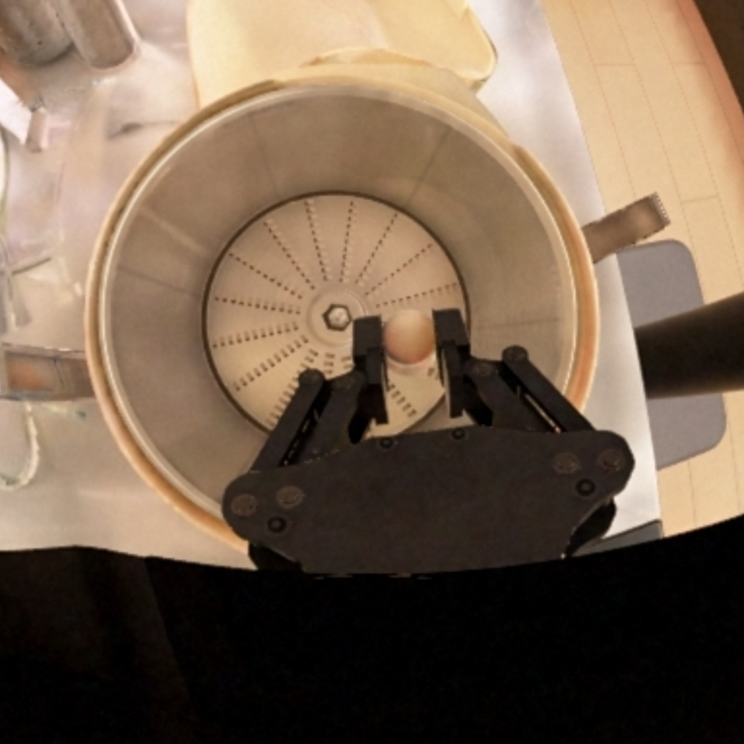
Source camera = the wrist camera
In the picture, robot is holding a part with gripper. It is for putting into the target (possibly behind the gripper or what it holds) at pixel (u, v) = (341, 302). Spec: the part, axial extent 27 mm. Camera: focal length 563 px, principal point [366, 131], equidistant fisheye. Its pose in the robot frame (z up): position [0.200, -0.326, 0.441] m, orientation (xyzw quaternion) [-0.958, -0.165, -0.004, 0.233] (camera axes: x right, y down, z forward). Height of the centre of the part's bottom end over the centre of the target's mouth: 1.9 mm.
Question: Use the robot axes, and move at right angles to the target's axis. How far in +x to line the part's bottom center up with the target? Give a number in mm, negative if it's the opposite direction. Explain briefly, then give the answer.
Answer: Move right ≈ -22.9 mm, along [0.95, 0.32, 0.00]
Move down in the image ≈ -16.2 mm, along [0.32, -0.95, 0.00]
x: -22.9 × 0.95 + -16.2 × 0.32 = -26.9 mm
So: -26.9

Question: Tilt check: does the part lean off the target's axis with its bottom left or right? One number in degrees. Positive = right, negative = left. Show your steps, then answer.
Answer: Bottom at [406, 346]
20 mm back along its center line: [408, 339]
If it were straight, that would be at [415, 341]
The difference has a component of 7.1 px left
At about 3.11 px/mm, that's 7.1 / 3.11 = 2.3 mm
Its top leans asin(2.3 / 20) = 7° that way, so its bottom points right
So: 7

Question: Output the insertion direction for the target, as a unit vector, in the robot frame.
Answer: [0.00, 0.00, -1.00]

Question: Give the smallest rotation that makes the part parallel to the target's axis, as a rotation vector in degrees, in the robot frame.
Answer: [0, 7, 0]

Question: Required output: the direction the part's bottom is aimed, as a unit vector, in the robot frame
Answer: [0.12, 0.00, -0.99]

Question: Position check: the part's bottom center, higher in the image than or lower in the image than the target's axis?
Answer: lower

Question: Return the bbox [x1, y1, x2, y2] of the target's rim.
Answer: [102, 88, 571, 543]

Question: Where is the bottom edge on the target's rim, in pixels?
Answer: [339, 545]

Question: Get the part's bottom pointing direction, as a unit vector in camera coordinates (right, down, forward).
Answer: [0.03, 0.48, 0.88]

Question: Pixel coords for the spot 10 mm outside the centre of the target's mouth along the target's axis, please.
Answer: [342, 297]

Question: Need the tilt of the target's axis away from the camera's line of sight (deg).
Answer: 9 degrees

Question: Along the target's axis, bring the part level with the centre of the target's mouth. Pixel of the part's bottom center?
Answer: [405, 347]

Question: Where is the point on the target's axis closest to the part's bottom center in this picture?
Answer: [341, 301]
